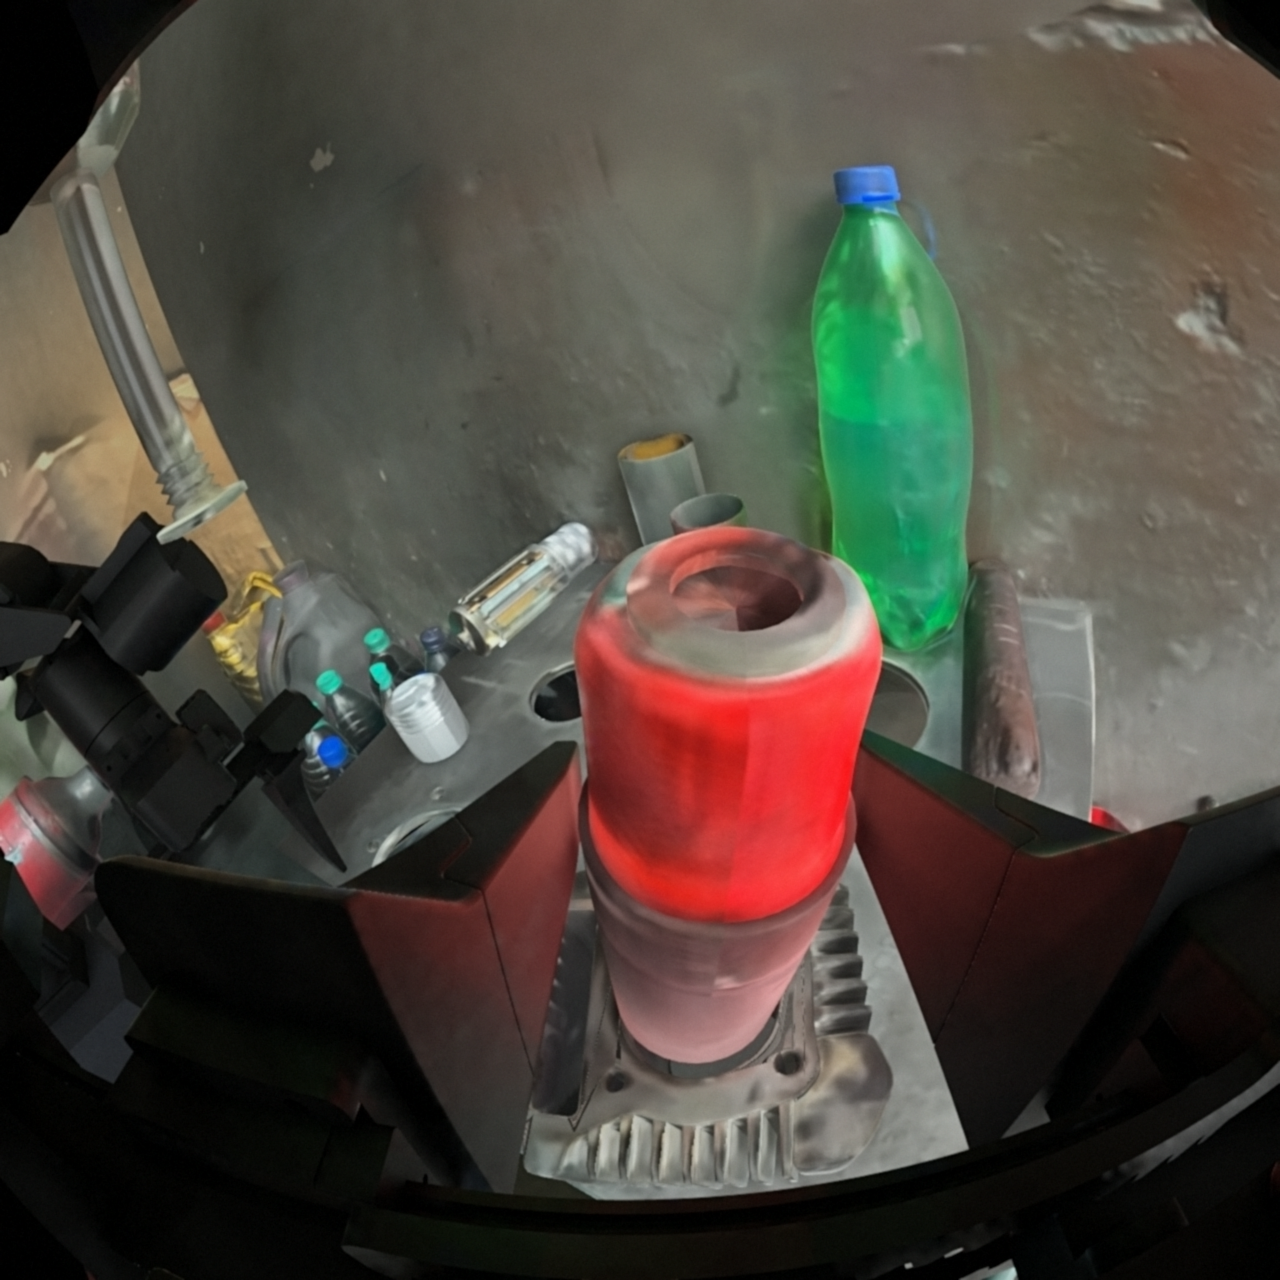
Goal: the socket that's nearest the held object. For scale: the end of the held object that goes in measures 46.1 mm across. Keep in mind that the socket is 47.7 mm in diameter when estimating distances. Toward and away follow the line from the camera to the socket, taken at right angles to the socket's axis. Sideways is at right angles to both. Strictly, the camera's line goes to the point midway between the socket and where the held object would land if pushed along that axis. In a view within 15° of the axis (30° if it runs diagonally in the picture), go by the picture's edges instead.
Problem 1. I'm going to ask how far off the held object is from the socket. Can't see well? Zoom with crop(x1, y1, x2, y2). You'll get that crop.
crop(200, 520, 960, 1280)
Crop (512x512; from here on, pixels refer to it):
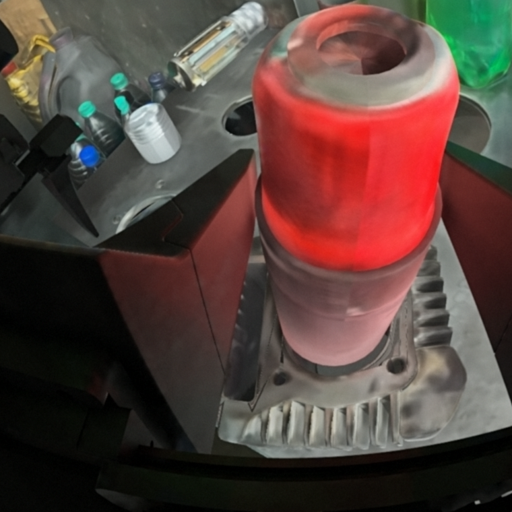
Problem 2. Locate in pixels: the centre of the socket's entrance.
[335, 326]
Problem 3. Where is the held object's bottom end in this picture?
[333, 316]
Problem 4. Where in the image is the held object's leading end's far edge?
[311, 274]
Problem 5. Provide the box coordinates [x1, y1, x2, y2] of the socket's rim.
[284, 280, 388, 375]
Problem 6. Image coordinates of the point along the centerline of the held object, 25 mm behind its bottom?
[336, 296]
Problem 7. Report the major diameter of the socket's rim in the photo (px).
106
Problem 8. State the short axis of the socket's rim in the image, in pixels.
94
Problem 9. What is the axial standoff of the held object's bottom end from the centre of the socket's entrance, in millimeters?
8.1
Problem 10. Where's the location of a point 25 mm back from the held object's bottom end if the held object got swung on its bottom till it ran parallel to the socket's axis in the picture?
[322, 295]
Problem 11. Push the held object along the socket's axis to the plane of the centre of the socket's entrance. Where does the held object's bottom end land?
[336, 321]
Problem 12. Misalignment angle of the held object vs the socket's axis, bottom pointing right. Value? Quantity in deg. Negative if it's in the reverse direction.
-10
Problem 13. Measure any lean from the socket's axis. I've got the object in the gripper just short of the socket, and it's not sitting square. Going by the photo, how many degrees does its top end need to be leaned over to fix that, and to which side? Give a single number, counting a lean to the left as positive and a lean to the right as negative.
10°
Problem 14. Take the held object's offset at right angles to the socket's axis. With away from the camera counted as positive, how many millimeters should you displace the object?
-1.7 mm
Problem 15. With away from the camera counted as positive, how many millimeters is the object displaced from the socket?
1.7 mm
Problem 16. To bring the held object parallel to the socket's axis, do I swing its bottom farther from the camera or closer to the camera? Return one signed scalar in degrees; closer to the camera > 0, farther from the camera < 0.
7
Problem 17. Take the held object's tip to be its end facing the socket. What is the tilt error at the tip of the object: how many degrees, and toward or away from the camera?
7° away from the camera
